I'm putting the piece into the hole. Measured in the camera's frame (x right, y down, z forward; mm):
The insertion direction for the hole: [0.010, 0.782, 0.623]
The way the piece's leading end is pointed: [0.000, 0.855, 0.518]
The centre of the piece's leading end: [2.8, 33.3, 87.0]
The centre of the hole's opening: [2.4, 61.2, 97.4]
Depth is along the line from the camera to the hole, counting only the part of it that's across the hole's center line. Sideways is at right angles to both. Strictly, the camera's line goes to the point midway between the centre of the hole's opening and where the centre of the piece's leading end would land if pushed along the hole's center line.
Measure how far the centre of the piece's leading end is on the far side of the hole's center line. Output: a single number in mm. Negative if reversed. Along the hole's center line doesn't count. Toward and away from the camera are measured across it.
9.3
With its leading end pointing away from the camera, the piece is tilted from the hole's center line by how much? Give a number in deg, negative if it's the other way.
-7
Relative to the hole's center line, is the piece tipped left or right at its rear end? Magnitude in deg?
0°
